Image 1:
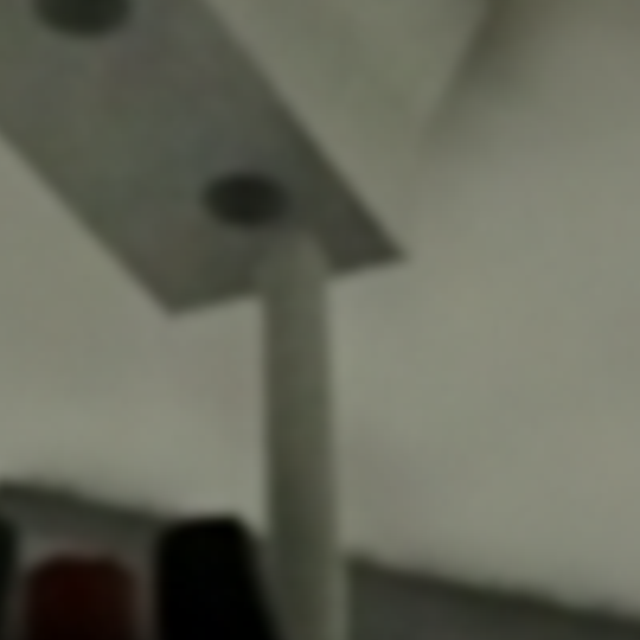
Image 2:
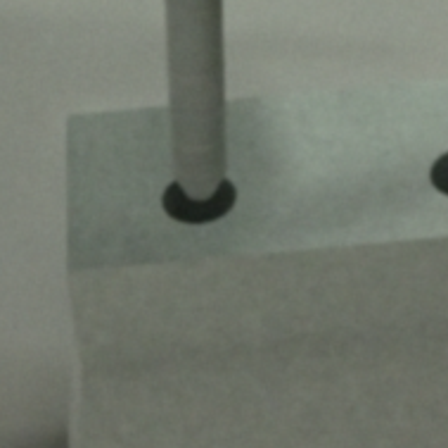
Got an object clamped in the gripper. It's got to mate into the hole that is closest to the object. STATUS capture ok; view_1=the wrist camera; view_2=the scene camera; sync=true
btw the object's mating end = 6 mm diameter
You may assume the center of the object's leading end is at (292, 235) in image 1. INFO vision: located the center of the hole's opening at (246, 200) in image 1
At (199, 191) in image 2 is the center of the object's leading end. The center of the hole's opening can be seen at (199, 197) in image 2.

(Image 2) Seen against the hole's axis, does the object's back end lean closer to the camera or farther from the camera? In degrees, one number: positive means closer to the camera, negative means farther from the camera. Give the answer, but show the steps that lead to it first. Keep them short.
If it were straight, the object would be seen about 48° from end-on
It's seen about 41° from end-on
Its back end leans 48 - 41 = 7° closer to the camera, so its leading end points farther from the camera
Answer: 7

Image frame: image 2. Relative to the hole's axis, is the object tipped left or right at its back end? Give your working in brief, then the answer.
Leading end at (199, 191)
20 mm back along its center line: (195, 66)
If it were straight, that would be at (179, 51)
The difference has a component of 13.9 px right
At about 9.59 px/mm, that's 13.9 / 9.59 = 1.4 mm
Its back end leans asin(1.4 / 20) = 4° that way, so its leading end points left
Answer: right

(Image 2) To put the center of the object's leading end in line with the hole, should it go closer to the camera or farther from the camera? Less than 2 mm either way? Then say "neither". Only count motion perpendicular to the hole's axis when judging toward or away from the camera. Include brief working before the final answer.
Image 2: leading end at (199, 191), hole at (199, 197)
Image 1: leading end at (292, 235), hole at (246, 200)
Let g be the gap along the axis, d the offset away from image 2's camera, and s the offset to the right in image 2
s ≈ 0.2 mm
In image 2 it looks 0.6 mm out along the axis: 0.74 g + 0.68 d = 0.6
In image 1 it looks 4.2 mm across the axis (right is positive): -0.83 d - 0.55 s = 4.2
Solving: g = 5.6 mm, d = -5.2 mm
Answer: farther
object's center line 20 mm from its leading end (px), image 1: (298, 416)
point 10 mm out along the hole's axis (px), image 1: (239, 293)
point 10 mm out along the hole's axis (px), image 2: (189, 129)
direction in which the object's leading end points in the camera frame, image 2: [0.02, 0.67, 0.74]
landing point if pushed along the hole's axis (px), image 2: (205, 229)
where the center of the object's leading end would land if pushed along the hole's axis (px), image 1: (295, 183)
